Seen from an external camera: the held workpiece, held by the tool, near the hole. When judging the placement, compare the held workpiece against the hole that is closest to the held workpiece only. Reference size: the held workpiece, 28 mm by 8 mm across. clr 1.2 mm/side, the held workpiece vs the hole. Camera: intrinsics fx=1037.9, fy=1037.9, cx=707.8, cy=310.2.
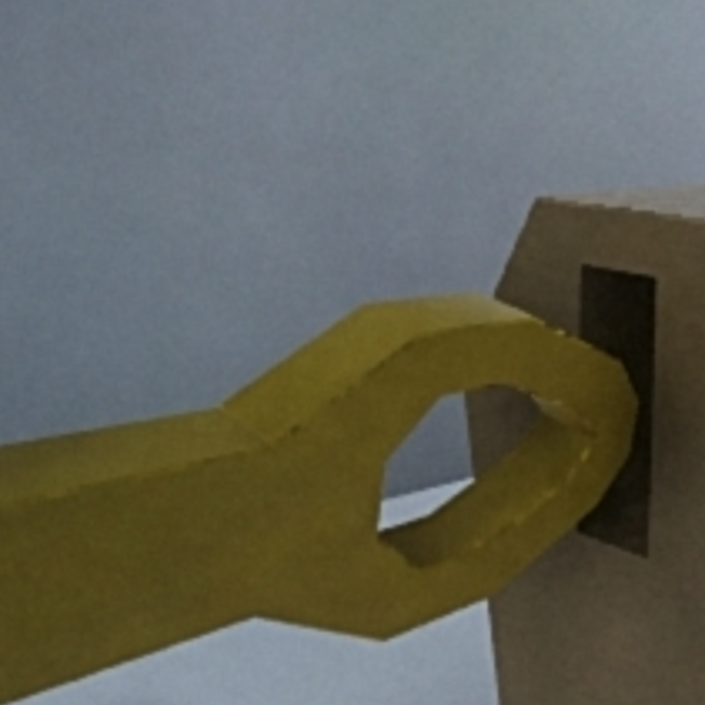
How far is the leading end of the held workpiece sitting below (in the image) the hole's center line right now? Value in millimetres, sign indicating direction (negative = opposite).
+0.1

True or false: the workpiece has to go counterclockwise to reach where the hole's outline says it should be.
True.

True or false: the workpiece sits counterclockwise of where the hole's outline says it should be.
False.

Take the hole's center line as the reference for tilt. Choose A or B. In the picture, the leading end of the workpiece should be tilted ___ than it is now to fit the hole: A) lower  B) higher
B
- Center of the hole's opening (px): (614, 411)
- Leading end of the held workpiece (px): (607, 414)
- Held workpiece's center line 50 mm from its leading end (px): (106, 546)
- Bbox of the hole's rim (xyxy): [576, 263, 656, 559]
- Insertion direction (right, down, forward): [0.60, -0.14, 0.79]
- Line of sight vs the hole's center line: 44.4°
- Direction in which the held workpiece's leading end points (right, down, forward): [0.60, -0.10, 0.80]

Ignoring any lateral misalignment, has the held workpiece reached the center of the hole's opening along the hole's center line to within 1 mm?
Yes
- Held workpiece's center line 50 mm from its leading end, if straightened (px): (109, 579)
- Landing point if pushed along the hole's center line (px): (612, 412)
